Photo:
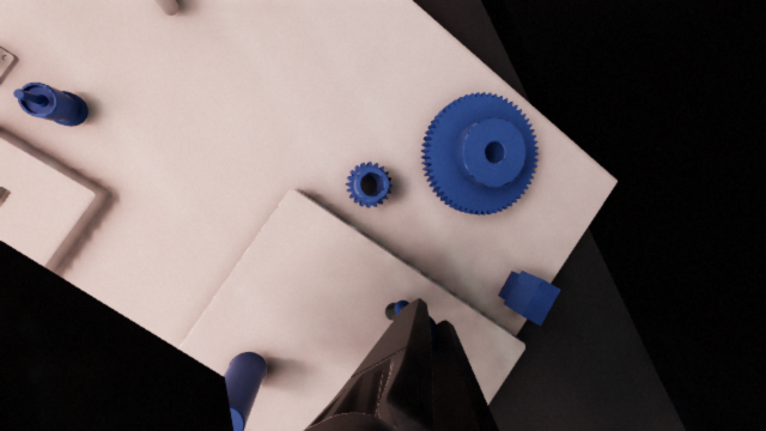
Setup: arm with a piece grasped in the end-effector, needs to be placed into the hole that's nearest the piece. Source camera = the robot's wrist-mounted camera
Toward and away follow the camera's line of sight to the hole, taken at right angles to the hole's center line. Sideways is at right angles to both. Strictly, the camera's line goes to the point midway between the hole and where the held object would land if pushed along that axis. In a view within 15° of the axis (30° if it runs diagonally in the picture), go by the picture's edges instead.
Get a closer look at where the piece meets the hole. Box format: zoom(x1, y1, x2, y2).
zoom(330, 250, 450, 370)
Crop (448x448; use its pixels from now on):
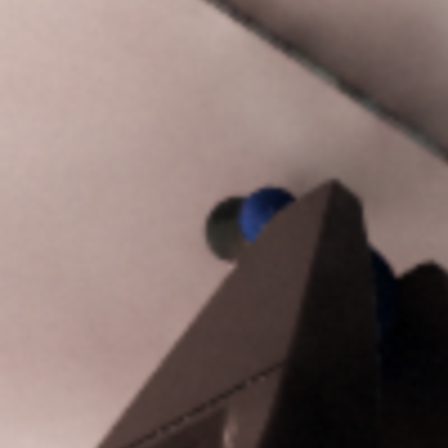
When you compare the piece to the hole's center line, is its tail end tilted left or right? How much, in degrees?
Unclear from this view: somewhere between 19.0° left and 20.0° right. A closer look or another angle would help.
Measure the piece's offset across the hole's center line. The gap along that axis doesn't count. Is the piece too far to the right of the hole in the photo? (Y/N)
Y
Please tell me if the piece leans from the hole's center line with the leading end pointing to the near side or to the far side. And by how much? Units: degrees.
Can't tell exactly from this view: somewhere between 4.0° to the near side and 34.0° to the far side. I'd look again from closer, or from another side.
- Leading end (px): (267, 215)
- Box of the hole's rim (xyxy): [205, 196, 271, 262]
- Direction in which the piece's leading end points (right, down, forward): [-0.23, -0.04, 0.97]
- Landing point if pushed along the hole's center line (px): (265, 210)
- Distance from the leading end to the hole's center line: 4.2 mm
